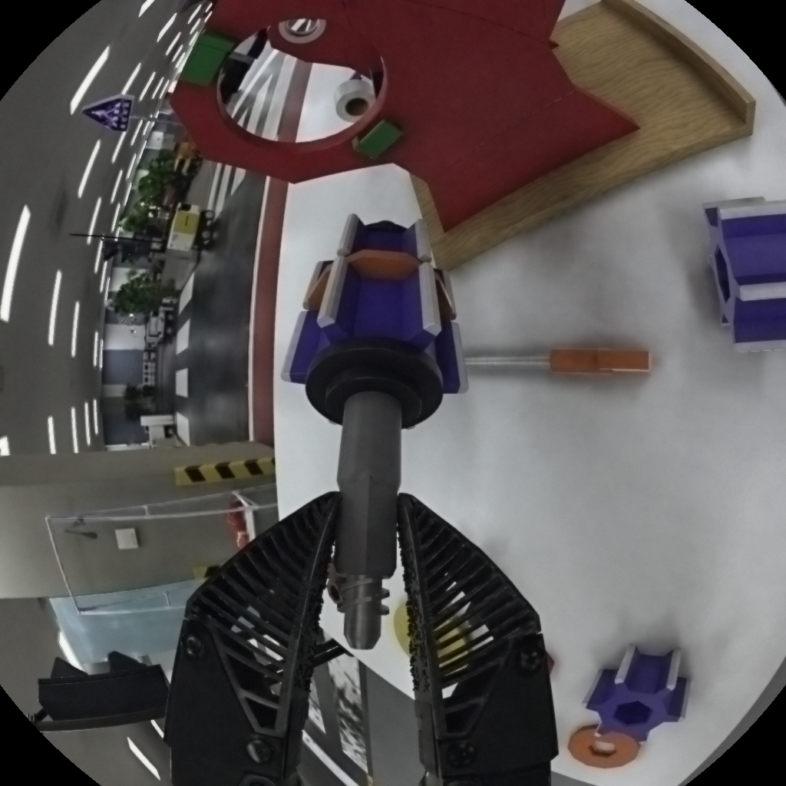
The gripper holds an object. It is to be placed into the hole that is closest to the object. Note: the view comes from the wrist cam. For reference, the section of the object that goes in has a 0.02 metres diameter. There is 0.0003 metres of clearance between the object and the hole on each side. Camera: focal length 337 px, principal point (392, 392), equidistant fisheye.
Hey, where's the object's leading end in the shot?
(385, 231)
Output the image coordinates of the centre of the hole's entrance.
(357, 107)
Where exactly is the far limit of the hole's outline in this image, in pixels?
(359, 115)
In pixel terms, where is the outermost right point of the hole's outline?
(368, 104)
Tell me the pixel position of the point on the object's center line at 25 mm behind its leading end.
(384, 249)
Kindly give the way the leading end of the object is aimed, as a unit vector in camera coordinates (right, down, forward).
[0.02, -0.80, 0.60]
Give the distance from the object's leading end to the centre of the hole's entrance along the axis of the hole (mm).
159.8
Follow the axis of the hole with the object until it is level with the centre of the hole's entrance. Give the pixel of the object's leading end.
(356, 106)
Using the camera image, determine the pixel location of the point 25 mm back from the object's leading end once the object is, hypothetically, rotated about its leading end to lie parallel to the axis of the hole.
(392, 263)
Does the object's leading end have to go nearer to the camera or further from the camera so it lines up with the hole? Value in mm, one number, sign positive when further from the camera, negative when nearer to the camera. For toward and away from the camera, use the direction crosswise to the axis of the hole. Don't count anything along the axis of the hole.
0.7
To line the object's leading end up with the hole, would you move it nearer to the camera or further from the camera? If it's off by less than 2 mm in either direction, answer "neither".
neither
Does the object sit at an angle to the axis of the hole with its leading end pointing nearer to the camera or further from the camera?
Further
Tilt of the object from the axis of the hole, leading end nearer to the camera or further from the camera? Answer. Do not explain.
Further
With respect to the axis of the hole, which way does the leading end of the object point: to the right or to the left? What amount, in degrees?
7.1 degrees right
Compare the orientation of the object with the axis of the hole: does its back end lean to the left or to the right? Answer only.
Left
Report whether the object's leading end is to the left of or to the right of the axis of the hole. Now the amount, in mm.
0.3 mm left
